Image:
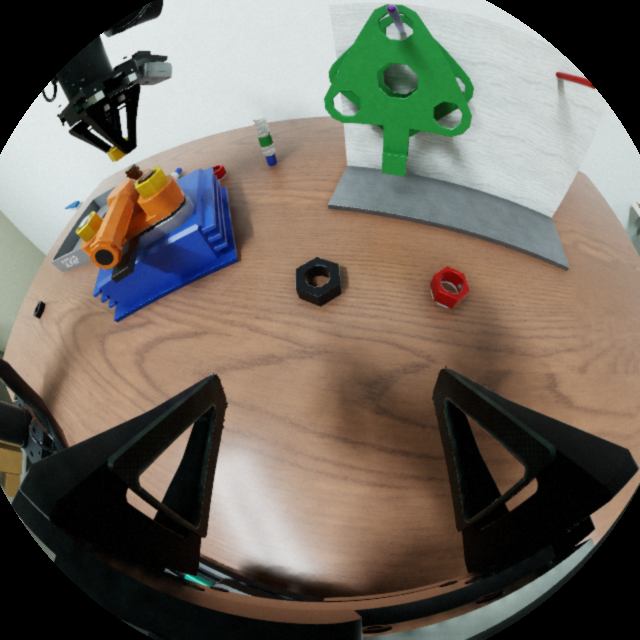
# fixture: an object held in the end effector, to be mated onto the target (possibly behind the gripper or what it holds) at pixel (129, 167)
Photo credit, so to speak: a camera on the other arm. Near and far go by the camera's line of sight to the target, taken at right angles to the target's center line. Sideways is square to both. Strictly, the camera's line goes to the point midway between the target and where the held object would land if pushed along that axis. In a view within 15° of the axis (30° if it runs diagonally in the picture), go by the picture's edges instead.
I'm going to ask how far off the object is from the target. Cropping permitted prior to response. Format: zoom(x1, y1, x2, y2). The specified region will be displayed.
zoom(70, 100, 170, 200)
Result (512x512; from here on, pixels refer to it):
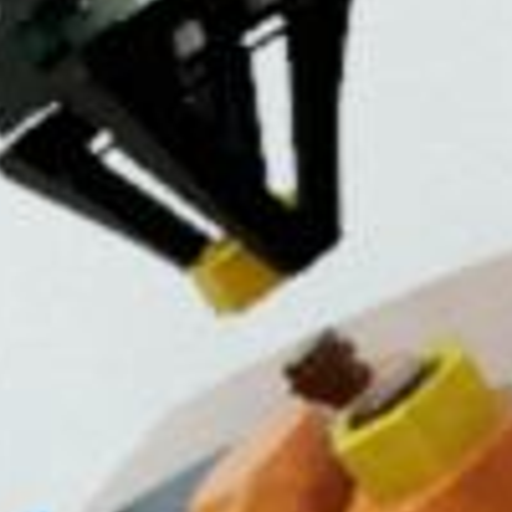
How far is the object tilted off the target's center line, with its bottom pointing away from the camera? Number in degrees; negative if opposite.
+4
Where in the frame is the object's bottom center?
(275, 277)
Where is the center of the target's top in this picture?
(305, 346)
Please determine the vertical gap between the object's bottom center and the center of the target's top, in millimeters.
20.1 mm
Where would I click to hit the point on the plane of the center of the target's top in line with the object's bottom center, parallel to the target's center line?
(314, 338)
